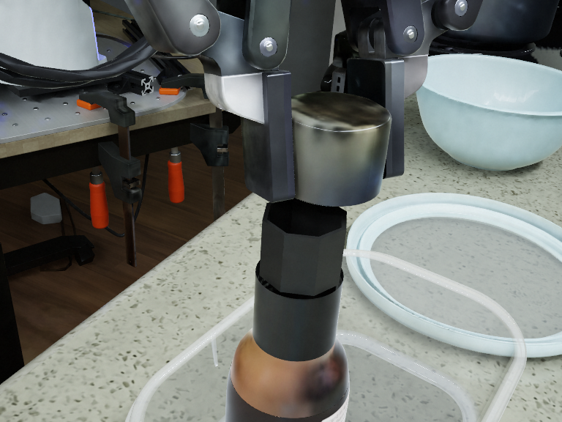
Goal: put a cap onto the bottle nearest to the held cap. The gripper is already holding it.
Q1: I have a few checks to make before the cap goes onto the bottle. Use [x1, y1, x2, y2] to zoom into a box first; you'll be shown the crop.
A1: [240, 70, 430, 260]
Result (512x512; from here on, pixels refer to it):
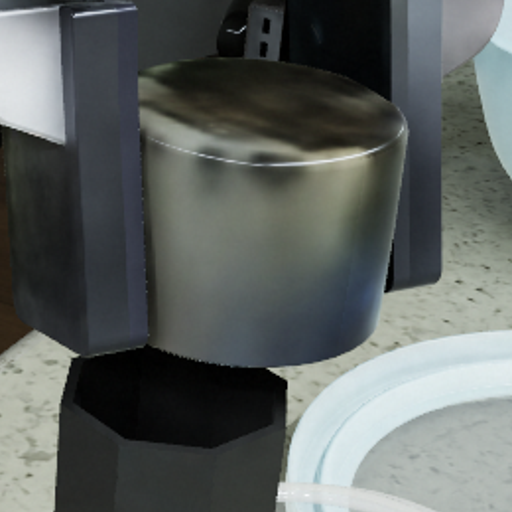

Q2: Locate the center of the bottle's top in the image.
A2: (176, 392)

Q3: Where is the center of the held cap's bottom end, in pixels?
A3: (236, 301)

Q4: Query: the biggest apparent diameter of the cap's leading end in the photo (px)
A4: 285 px

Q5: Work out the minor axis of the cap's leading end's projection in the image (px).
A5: 131 px

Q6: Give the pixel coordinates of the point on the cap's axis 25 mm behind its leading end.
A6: (259, 102)

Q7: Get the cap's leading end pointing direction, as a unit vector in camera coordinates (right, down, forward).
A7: [-0.06, 0.86, 0.51]

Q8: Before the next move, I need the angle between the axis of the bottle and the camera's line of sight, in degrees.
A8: 59.8°

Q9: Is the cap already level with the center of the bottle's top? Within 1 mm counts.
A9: no

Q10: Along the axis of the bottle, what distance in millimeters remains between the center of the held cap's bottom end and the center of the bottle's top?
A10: 9.4 mm

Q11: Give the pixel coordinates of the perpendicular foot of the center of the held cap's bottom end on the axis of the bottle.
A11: (182, 322)

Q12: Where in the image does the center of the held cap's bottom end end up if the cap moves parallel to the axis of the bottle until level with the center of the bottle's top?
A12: (228, 370)

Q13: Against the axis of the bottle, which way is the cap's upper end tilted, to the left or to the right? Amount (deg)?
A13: 0.0°

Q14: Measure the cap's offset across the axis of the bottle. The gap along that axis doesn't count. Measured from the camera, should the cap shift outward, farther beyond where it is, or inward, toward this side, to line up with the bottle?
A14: Inward

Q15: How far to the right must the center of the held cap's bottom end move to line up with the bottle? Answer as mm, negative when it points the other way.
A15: -6.0

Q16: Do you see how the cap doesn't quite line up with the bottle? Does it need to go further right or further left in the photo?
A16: It needs to go further left.

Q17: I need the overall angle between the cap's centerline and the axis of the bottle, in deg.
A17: 0.4°
